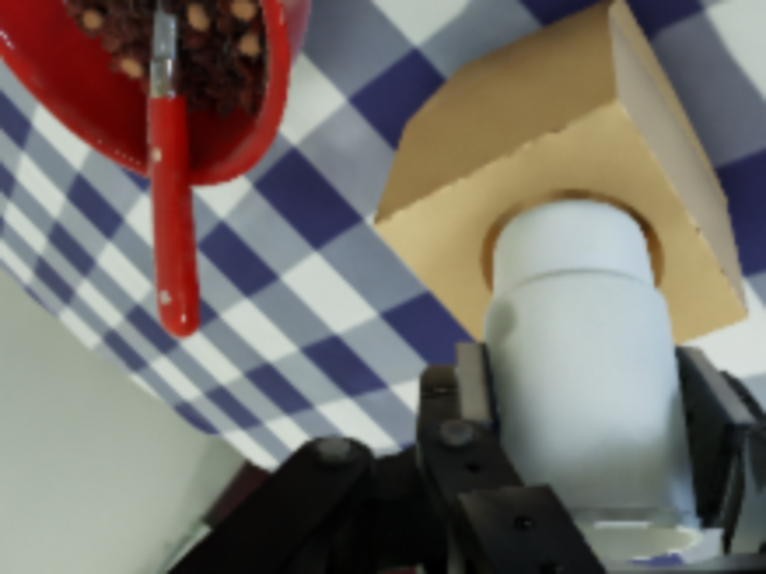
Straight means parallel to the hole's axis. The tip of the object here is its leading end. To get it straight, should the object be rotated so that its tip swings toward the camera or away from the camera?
Away from the camera
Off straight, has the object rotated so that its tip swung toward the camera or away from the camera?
Toward the camera
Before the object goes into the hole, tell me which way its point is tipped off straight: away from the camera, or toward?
Toward
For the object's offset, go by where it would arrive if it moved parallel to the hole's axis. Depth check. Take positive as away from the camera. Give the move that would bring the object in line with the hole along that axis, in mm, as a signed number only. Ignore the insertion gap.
+15.1
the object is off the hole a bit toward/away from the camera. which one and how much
toward, 15.1 mm
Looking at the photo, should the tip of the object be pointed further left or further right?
It should be pointed further right.
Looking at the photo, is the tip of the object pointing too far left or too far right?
It's pointing too far left.
